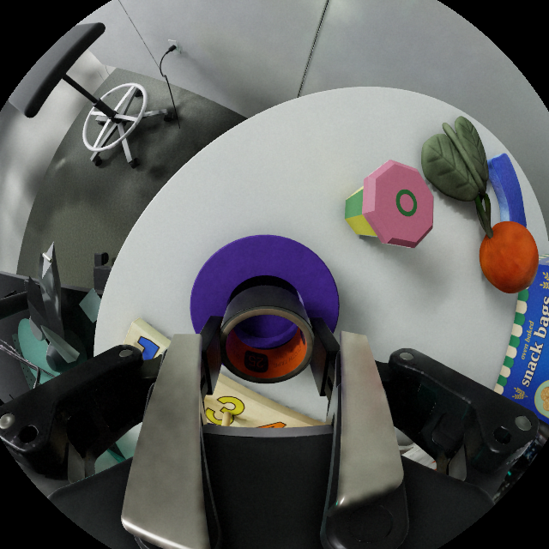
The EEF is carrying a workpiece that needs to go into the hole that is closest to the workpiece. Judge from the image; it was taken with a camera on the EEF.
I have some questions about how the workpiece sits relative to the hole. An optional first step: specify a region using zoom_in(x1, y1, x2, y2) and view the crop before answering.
zoom_in(210, 240, 350, 380)
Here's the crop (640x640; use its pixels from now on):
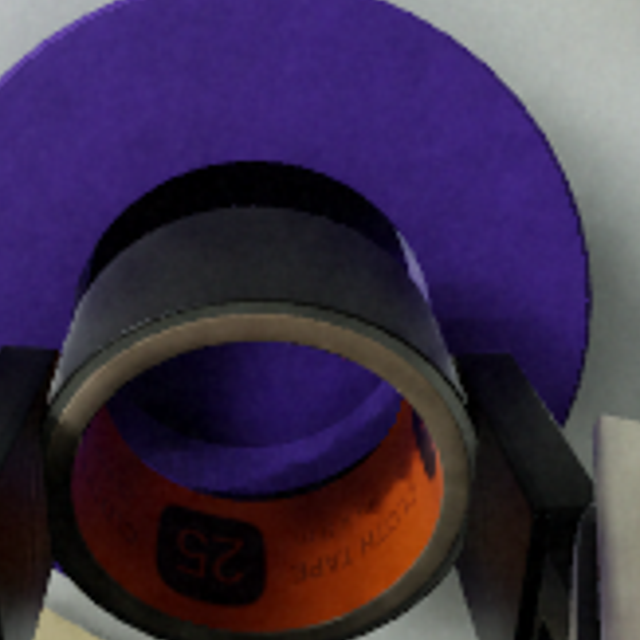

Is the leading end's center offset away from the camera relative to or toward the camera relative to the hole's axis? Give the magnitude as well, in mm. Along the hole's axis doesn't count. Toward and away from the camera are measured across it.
2.4 mm away

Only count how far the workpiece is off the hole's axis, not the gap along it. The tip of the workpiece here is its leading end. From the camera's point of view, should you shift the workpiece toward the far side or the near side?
The near side

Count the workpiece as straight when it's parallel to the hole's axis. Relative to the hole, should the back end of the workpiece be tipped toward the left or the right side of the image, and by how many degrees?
Toward the right side, 1.8 degrees

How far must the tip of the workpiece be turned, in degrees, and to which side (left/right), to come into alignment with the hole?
1.8 degrees, left
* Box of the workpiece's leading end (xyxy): [66, 205, 442, 525]
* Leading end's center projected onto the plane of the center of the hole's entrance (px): (252, 353)
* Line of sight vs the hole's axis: 18.4°

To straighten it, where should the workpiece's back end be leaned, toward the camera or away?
It should be leaned toward the camera.

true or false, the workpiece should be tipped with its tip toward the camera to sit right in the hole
false
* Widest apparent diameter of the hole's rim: 359 px
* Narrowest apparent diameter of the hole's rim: 330 px
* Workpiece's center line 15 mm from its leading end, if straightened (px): (256, 428)
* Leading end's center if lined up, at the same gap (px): (253, 361)
